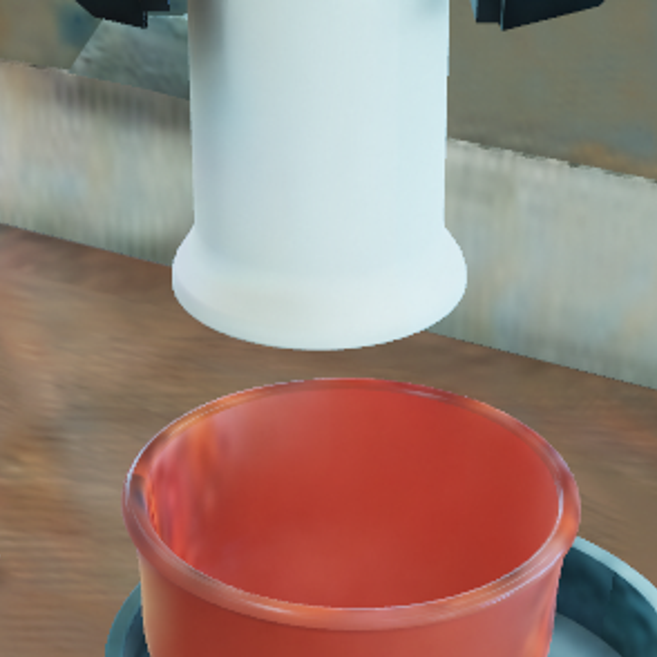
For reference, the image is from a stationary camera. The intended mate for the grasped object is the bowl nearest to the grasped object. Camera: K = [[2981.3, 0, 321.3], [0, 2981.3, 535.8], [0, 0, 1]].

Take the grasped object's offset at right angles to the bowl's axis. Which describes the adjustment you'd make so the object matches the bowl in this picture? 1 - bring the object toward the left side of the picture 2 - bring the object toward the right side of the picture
2

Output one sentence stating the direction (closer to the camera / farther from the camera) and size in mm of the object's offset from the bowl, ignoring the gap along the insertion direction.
The object is 4.4 mm farther from the camera.

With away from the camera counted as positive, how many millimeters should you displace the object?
-4.4 mm

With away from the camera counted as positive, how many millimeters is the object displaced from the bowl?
4.4 mm
